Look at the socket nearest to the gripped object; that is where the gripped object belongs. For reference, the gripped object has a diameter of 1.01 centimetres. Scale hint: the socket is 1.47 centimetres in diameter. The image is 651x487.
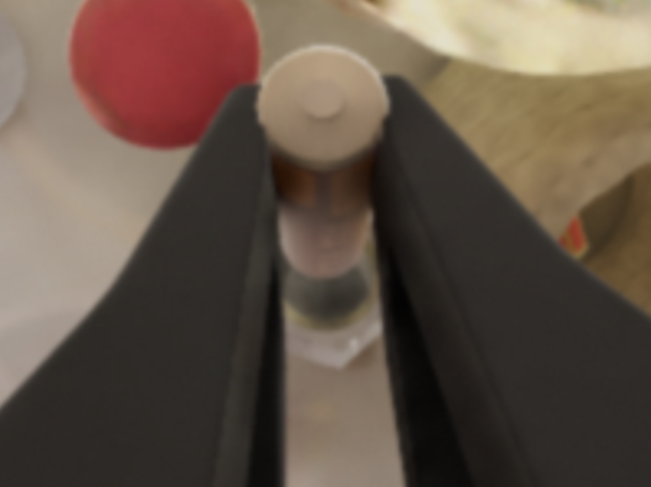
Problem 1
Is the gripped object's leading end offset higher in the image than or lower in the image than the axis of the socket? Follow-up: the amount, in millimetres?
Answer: lower, 3.2 mm
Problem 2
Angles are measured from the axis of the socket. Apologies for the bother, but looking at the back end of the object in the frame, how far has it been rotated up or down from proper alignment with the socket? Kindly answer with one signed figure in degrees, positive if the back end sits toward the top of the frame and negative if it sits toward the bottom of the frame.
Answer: -2°
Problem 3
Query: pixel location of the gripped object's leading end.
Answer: (323, 239)
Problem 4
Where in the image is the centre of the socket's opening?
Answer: (325, 275)
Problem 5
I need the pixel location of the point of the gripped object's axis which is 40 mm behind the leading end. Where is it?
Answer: (322, 119)
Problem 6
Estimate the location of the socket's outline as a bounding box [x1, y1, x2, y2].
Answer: [277, 230, 372, 321]
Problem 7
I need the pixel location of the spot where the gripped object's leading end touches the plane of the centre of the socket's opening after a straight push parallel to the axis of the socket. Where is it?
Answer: (324, 295)
